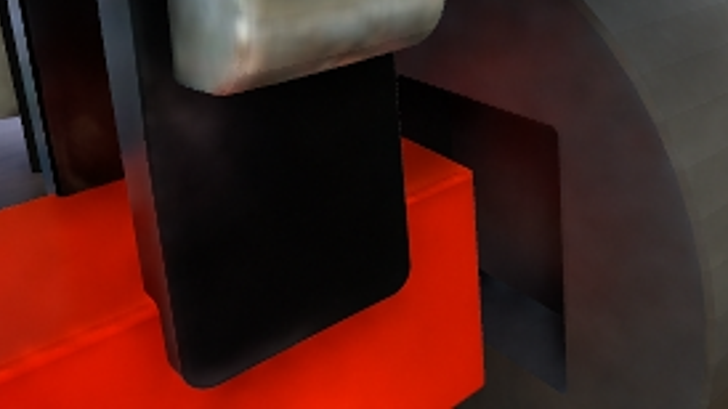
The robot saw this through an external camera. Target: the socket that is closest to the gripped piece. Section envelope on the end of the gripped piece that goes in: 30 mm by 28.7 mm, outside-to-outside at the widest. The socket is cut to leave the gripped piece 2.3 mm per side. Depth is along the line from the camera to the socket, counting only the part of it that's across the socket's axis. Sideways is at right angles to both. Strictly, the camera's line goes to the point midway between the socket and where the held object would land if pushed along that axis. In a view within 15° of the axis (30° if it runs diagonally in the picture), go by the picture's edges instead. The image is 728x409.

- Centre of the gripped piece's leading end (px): [410, 237]
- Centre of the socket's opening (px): [466, 219]
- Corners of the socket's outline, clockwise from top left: [381, 68], [558, 128], [567, 397], [400, 286]
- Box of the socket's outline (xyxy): [381, 68, 567, 397]
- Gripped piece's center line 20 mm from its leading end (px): [255, 306]
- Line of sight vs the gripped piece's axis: 63°
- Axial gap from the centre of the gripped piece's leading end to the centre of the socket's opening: 5 mm
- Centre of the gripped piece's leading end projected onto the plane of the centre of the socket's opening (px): [440, 223]
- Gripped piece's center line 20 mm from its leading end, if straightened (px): [255, 305]
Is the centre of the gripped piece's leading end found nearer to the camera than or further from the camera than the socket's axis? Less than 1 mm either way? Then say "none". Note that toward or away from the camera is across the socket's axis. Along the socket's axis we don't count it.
Further
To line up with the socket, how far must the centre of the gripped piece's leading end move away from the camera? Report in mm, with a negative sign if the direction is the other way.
-6
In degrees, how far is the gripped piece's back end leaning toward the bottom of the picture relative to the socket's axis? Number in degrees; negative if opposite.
0
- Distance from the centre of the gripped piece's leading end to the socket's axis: 7 mm
